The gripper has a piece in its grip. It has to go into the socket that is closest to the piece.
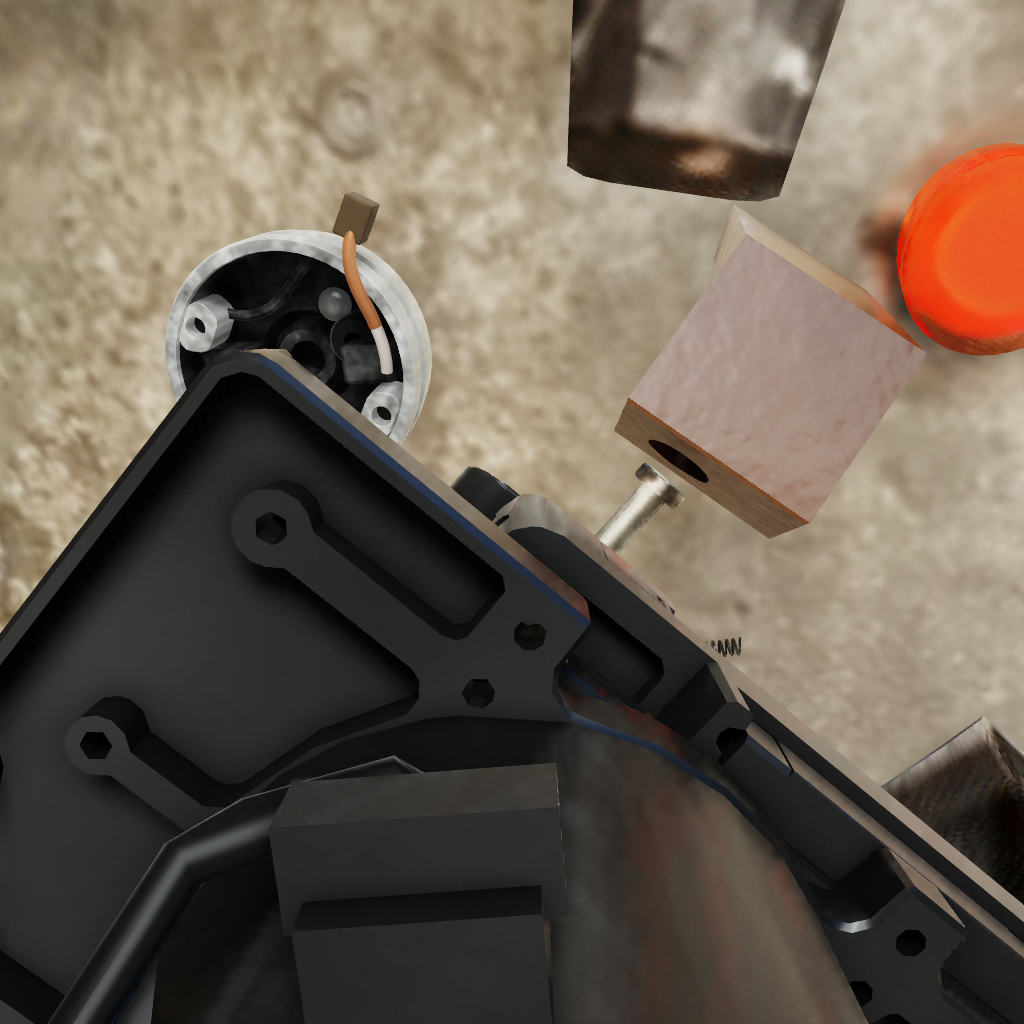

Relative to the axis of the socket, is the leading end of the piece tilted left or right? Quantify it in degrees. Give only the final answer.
7° right
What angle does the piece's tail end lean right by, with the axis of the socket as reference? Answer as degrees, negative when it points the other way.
-7
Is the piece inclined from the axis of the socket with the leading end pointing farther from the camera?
No
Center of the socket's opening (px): (679, 460)
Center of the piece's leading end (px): (665, 479)
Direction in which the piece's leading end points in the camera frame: [0.65, -0.74, -0.17]
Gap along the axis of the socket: 4 mm
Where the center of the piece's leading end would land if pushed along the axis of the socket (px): (679, 460)
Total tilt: 16°
